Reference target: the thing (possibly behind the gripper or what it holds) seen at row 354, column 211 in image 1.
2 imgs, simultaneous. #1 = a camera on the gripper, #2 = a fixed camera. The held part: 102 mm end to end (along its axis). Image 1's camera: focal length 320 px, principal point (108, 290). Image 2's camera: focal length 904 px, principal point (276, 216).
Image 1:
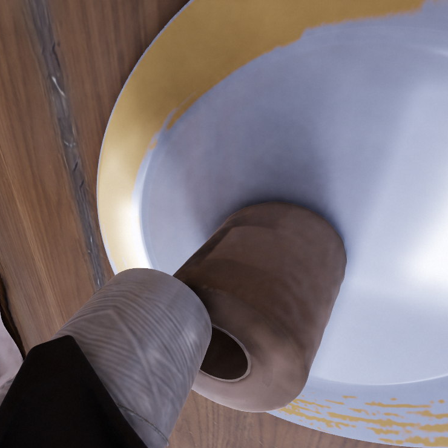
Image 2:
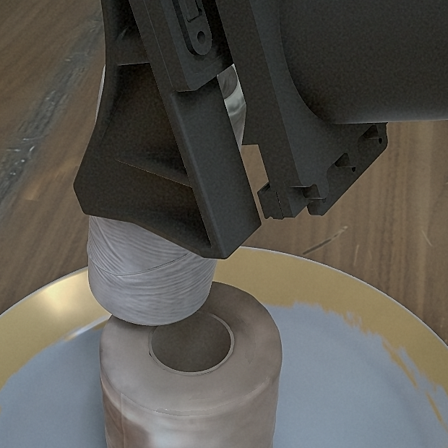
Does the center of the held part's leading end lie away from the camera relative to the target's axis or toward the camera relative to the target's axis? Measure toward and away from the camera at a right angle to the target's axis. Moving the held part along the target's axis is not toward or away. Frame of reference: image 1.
toward
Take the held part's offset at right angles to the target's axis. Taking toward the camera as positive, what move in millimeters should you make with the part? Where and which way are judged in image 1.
-8 mm
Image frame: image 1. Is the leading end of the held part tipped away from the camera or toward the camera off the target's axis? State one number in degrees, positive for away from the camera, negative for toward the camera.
3
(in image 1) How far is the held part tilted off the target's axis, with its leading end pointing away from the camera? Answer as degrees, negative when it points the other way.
3
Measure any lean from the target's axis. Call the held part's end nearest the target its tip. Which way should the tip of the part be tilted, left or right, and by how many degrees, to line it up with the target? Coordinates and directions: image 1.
Right, 6 degrees
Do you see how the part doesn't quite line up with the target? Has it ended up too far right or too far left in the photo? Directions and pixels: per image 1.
It's ended up too far left.
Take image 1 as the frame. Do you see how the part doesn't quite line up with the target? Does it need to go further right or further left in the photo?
It needs to go further right.
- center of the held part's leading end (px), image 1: (157, 312)
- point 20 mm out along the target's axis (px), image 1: (190, 387)
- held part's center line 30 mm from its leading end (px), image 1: (123, 362)
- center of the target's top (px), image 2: (192, 340)
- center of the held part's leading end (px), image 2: (149, 284)
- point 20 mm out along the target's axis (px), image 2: (192, 304)
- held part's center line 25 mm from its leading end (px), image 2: (155, 239)
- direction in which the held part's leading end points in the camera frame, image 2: [-0.18, 0.74, 0.64]
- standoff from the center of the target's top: 6 mm
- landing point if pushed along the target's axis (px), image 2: (149, 295)
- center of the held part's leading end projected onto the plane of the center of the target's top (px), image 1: (165, 304)
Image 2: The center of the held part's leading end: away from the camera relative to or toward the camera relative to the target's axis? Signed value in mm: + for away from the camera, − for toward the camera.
25
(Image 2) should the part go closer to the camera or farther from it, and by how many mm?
closer to the camera, 25 mm
